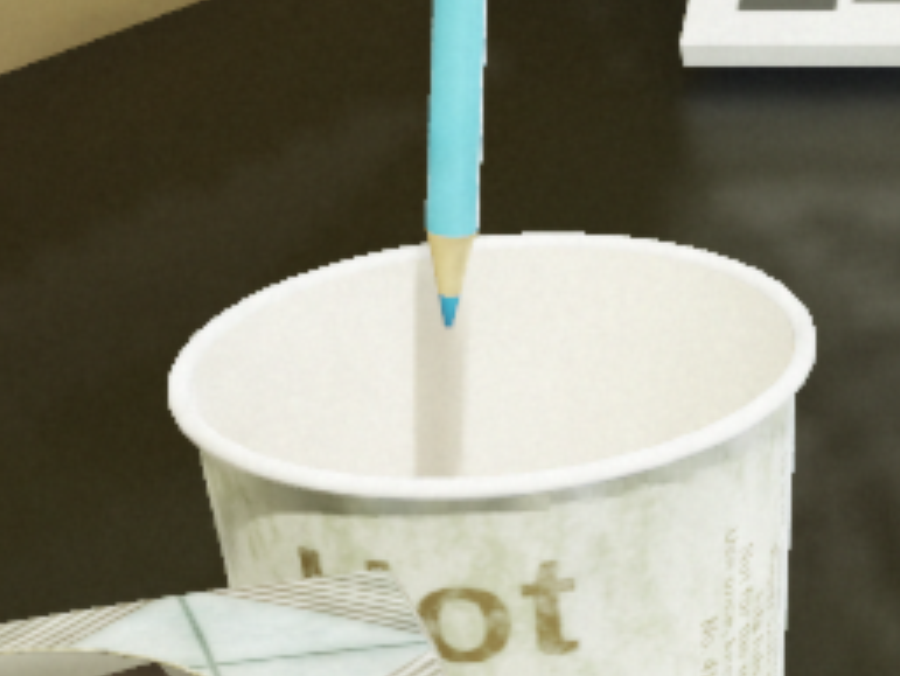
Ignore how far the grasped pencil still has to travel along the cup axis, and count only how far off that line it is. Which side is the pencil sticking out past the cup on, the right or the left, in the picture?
left
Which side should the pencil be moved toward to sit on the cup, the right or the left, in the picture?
right
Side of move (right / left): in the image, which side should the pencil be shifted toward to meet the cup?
Right
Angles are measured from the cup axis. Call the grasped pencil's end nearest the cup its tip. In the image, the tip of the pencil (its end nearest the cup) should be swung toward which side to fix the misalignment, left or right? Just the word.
right
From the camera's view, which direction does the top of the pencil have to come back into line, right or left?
Left
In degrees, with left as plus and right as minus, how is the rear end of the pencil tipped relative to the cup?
-7°
